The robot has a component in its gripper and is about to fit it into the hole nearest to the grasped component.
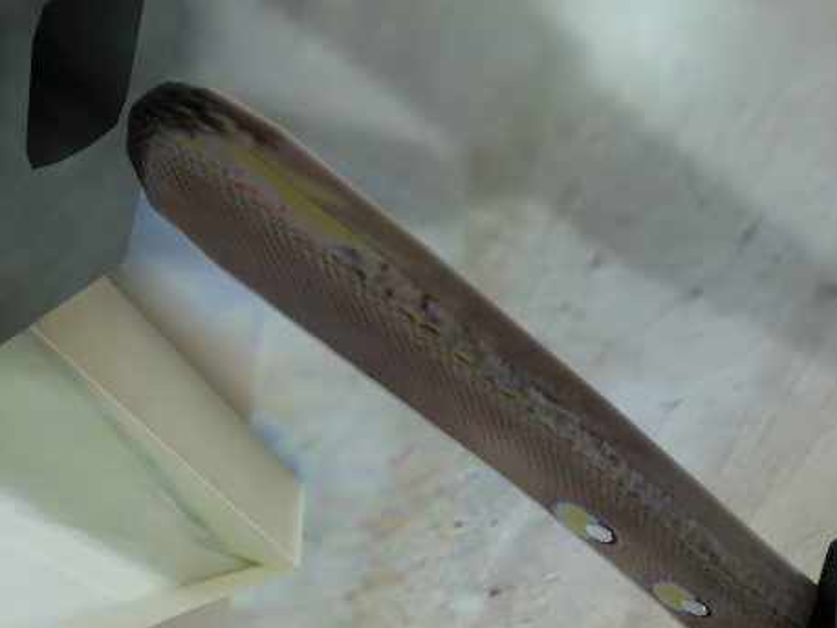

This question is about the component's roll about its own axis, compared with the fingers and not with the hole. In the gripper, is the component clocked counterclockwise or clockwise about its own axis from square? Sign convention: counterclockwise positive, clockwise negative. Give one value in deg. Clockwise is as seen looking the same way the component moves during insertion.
6

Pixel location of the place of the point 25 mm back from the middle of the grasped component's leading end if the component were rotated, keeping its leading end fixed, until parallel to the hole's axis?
(340, 279)

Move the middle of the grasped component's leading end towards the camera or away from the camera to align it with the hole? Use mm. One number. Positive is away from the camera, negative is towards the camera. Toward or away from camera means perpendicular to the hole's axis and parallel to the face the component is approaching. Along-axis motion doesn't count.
-3.8

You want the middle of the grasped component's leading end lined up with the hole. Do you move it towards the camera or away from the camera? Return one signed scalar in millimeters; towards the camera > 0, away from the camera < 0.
3.8

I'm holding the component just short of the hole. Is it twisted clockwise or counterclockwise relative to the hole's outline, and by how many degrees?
Counterclockwise, 8 degrees.

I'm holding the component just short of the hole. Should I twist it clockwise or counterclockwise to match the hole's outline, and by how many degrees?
Clockwise, 8 degrees.

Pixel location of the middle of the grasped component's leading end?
(148, 121)

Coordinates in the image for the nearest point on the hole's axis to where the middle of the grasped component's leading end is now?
(133, 114)

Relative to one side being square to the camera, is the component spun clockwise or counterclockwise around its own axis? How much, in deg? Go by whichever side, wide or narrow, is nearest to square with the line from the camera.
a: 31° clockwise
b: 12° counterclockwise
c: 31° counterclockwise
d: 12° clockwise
a

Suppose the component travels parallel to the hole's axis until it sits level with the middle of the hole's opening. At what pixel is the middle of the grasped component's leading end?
(101, 83)

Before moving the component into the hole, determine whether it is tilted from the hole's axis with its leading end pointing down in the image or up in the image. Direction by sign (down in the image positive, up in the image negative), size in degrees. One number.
1
